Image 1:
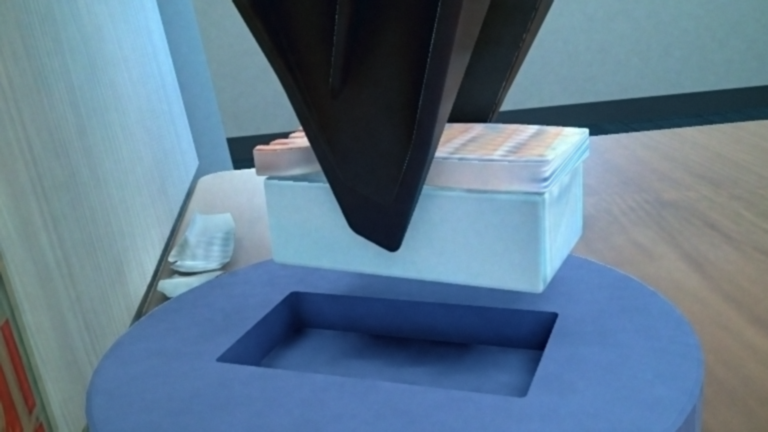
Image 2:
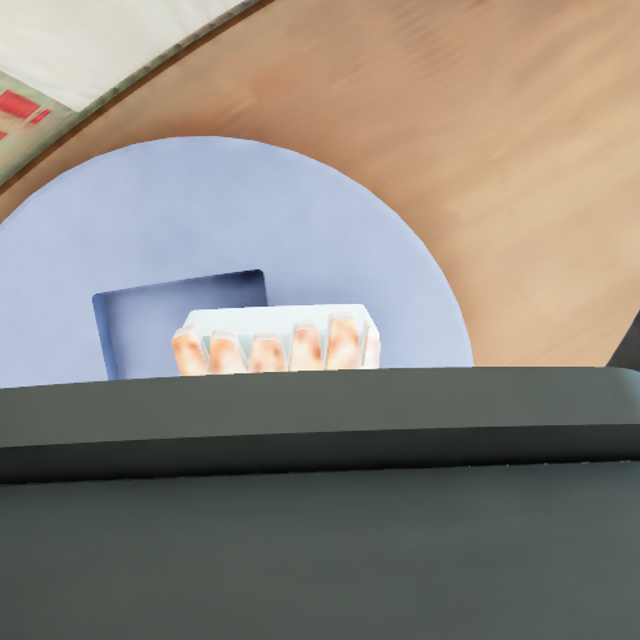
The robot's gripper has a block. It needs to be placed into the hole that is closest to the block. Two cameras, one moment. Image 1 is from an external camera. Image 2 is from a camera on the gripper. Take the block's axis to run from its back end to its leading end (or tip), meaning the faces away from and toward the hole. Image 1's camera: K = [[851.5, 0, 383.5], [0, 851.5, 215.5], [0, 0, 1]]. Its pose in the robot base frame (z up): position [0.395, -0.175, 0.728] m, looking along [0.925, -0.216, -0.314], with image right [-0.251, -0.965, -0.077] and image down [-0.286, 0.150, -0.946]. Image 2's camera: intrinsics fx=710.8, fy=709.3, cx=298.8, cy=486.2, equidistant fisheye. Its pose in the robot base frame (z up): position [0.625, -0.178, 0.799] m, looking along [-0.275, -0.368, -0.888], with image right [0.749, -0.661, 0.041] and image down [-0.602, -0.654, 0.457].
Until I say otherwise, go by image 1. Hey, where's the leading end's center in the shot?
(428, 250)
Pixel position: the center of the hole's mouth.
(390, 336)
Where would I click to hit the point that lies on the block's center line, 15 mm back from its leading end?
(424, 192)
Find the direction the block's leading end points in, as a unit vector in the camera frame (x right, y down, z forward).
[0.07, 0.95, 0.32]
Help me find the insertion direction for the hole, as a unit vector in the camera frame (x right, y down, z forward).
[0.08, 0.95, 0.31]
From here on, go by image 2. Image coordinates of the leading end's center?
(282, 451)
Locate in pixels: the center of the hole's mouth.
(199, 423)
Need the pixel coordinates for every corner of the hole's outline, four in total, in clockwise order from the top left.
(90, 294), (263, 268), (298, 538), (149, 554)
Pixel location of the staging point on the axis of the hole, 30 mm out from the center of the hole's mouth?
(187, 478)
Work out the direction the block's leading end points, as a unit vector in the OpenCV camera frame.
[-0.04, -0.46, 0.89]
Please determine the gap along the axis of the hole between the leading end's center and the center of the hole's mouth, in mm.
14.1 mm
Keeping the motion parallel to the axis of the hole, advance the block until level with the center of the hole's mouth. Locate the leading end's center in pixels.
(281, 427)
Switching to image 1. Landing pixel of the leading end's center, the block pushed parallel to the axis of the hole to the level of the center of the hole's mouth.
(431, 303)
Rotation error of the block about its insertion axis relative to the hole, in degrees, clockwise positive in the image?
+5
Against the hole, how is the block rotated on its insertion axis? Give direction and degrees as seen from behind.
Clockwise 5°
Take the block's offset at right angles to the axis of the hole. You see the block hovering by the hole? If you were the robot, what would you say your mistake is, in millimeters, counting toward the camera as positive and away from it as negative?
-16.8 mm
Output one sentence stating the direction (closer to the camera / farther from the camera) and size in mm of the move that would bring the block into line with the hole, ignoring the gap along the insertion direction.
Move it 16.8 mm closer to the camera.
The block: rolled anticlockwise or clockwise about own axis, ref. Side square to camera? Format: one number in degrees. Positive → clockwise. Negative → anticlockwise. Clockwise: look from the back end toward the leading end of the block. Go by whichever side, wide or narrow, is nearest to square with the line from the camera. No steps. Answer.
24
